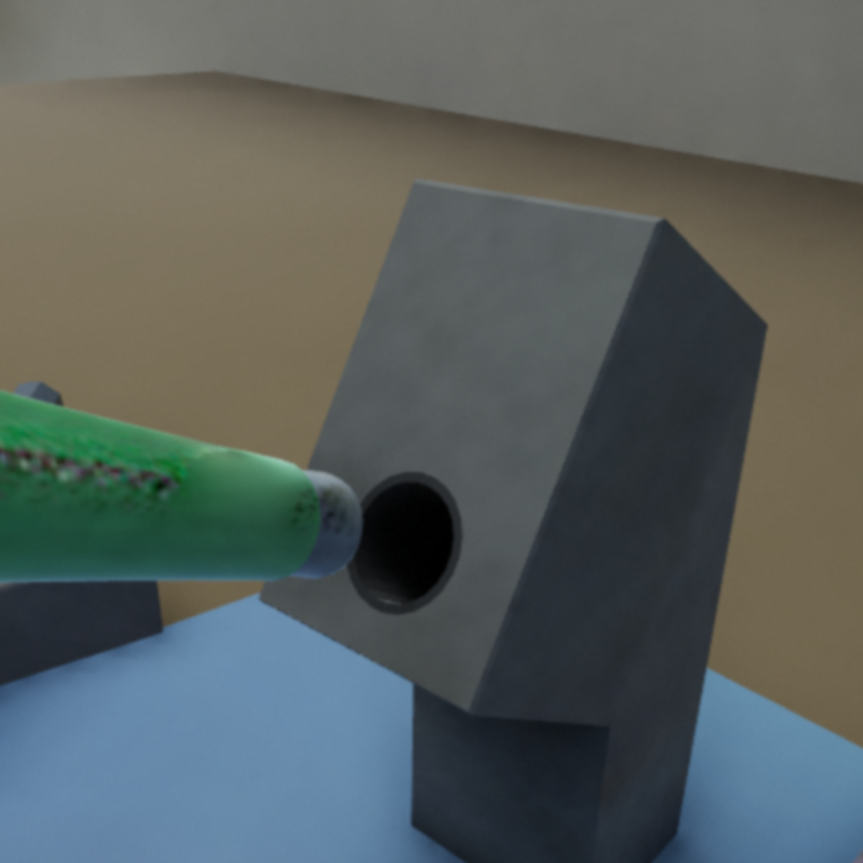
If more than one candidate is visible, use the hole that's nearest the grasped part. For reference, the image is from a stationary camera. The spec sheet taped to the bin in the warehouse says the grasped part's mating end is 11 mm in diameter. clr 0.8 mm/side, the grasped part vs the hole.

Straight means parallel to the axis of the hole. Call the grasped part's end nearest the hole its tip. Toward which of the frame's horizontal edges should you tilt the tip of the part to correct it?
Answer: Toward the bottom edge

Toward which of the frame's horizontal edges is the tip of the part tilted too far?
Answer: Toward the top edge

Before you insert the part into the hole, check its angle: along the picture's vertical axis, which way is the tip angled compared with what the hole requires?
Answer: Up

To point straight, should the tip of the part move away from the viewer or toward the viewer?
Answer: toward
